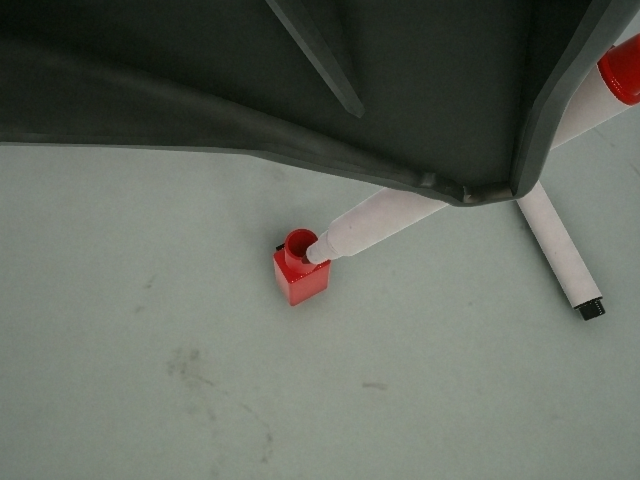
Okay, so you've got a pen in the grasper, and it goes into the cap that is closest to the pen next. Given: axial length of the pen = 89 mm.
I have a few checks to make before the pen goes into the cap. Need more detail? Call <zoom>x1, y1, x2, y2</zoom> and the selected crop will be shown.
<zoom>210, 160, 370, 320</zoom>
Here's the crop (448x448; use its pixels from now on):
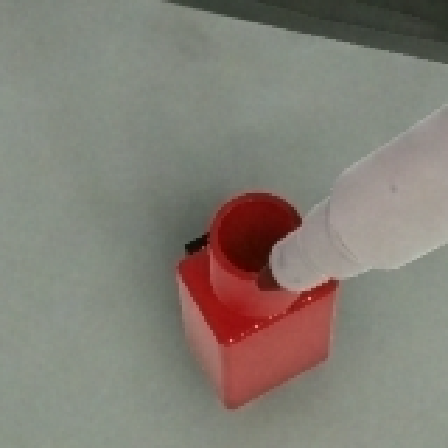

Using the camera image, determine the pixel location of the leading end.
[262, 283]

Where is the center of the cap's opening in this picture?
[257, 236]

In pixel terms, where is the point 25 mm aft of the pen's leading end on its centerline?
[424, 187]

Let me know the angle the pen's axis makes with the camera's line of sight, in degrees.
36°

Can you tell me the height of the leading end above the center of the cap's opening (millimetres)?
4 mm

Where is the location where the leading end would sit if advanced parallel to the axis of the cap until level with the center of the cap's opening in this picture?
[262, 297]

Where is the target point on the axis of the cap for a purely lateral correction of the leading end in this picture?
[257, 221]

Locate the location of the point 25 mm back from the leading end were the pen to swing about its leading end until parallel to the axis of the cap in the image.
[263, 168]

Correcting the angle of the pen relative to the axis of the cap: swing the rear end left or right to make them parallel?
Left

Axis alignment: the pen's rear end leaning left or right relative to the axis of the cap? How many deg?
Right, 30°

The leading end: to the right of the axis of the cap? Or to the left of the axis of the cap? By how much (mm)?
0 mm

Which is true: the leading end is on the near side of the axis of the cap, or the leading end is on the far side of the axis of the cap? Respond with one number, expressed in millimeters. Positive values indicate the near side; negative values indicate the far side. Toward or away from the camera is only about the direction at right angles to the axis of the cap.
6

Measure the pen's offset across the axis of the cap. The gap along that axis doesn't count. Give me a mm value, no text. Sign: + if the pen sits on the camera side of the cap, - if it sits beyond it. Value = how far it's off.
6
